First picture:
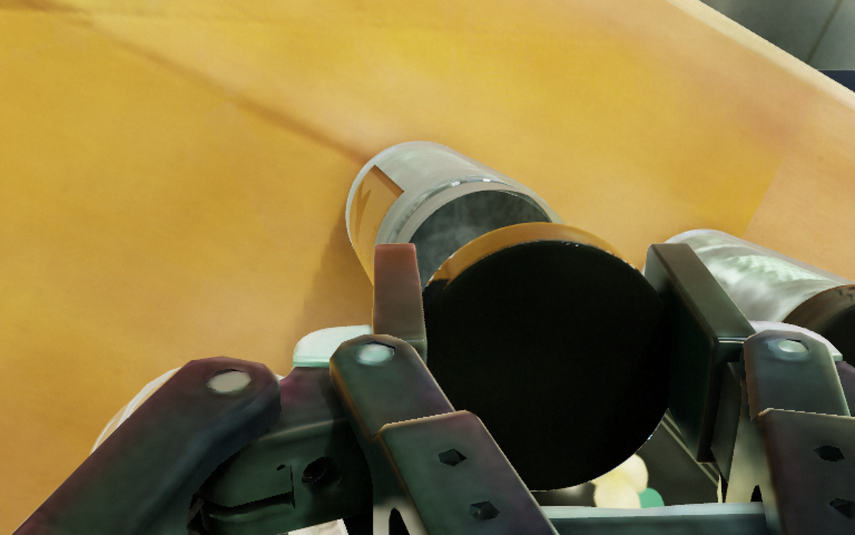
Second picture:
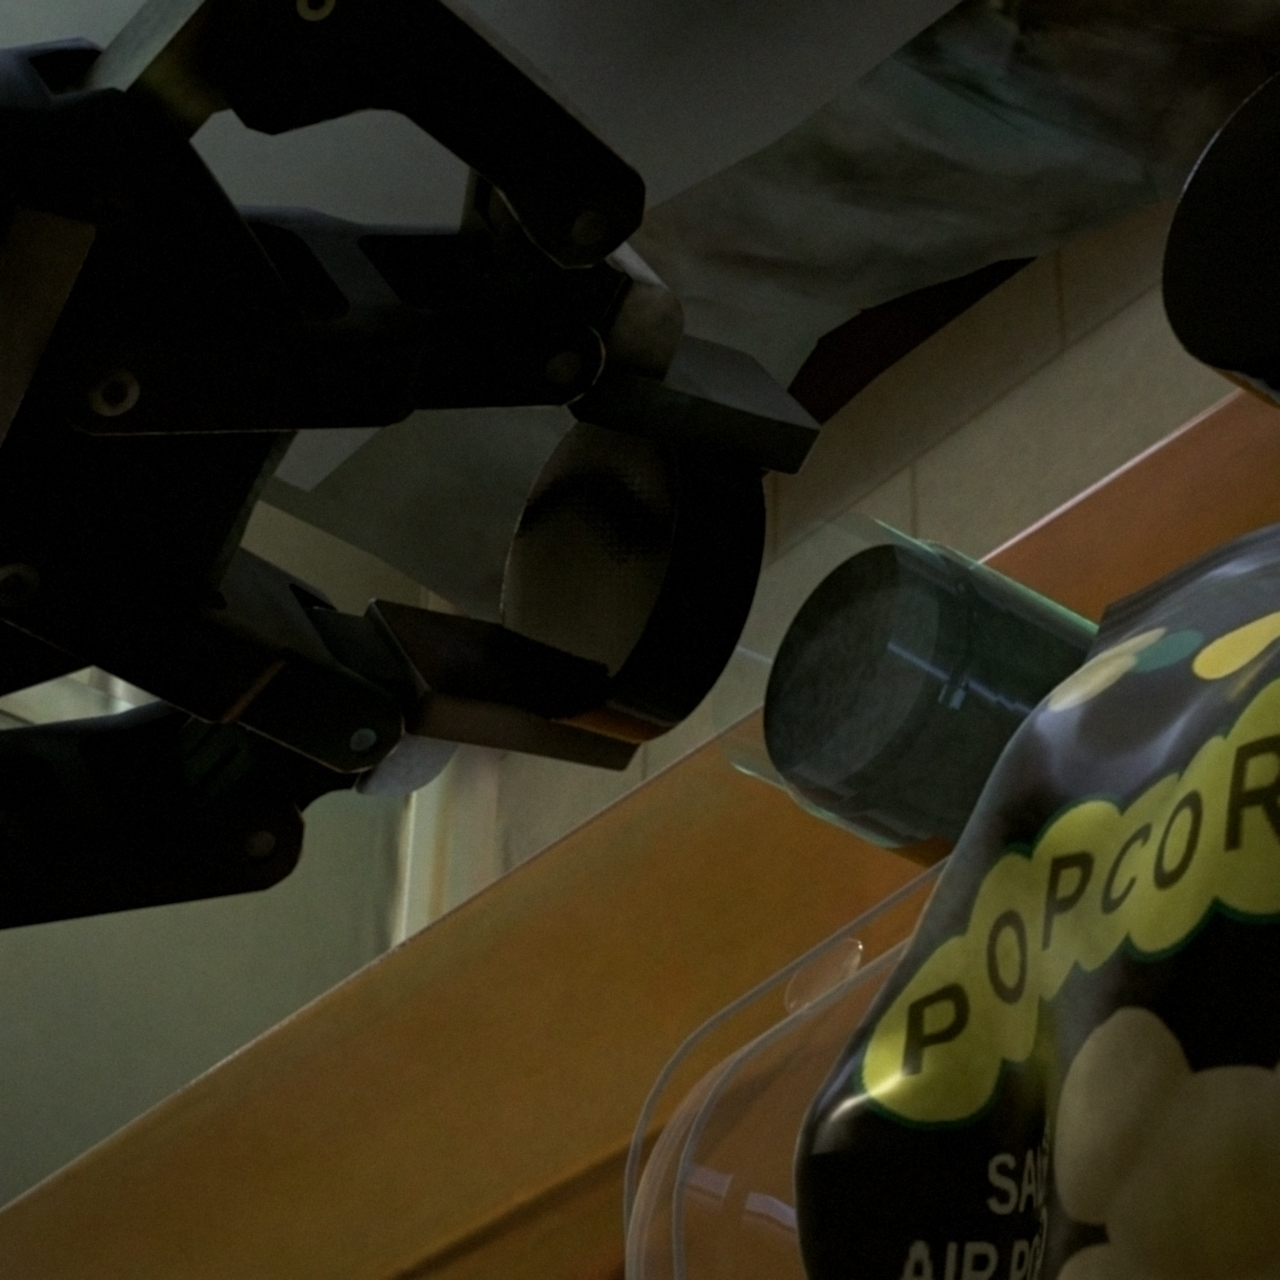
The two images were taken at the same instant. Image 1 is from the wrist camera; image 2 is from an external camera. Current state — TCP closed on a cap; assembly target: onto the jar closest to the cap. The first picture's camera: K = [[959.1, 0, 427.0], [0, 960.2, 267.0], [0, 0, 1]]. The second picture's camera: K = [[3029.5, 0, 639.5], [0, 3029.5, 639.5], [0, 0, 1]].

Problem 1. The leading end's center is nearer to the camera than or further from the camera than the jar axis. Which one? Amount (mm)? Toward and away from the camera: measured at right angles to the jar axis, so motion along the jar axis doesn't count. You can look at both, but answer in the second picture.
4 mm nearer
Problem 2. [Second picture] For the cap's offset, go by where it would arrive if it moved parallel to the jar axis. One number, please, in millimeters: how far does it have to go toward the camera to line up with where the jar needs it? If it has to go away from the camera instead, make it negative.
-4 mm
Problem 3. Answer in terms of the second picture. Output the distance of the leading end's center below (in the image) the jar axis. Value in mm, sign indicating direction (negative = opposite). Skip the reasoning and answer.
0
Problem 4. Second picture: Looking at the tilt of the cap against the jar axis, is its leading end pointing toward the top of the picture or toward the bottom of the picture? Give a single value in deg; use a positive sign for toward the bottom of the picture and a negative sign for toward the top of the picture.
-8
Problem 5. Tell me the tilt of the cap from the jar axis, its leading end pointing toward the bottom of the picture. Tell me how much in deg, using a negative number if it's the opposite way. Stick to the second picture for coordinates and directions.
-8
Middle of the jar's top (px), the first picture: [482, 276]
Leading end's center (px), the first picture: [533, 344]
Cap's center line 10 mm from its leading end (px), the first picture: [543, 365]
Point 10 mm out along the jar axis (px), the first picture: [494, 287]
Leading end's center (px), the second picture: [669, 579]
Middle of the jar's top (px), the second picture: [848, 664]
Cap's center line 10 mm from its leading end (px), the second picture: [605, 560]
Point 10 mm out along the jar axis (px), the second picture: [793, 637]
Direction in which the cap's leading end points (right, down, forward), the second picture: [0.83, 0.24, 0.50]
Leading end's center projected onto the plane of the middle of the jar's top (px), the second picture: [863, 675]
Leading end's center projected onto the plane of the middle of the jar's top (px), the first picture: [487, 295]
